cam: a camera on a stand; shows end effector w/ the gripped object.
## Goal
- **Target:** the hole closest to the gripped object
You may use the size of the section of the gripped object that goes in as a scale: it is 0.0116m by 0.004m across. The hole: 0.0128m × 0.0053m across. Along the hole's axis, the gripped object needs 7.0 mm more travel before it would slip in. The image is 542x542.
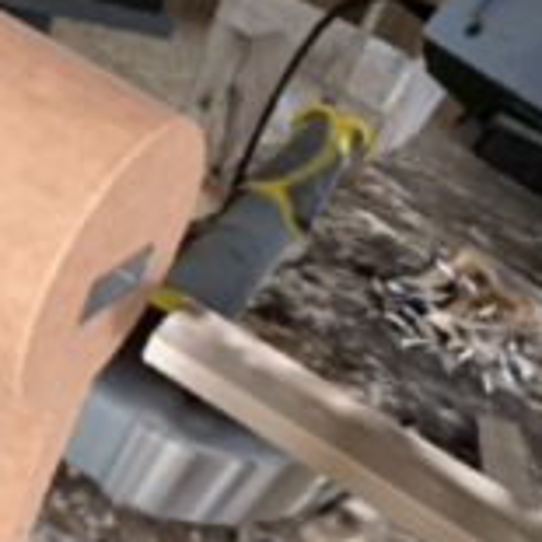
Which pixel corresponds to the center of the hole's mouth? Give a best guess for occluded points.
(117, 283)

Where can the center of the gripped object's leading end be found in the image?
(161, 324)

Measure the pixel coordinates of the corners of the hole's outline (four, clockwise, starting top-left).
(96, 282), (149, 247), (135, 283), (83, 320)

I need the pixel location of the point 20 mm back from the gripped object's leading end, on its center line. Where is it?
(305, 414)

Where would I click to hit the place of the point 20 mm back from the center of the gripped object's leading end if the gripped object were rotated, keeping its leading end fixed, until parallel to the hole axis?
(305, 415)

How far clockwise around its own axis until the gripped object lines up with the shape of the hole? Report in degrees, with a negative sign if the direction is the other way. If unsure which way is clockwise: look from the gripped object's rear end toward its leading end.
1

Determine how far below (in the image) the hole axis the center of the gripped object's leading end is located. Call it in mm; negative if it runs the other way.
1.3

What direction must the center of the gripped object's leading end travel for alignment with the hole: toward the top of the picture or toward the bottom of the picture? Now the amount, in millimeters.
1.3 mm up

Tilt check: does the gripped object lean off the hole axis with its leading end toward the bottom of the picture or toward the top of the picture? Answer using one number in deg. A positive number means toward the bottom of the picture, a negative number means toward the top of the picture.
0
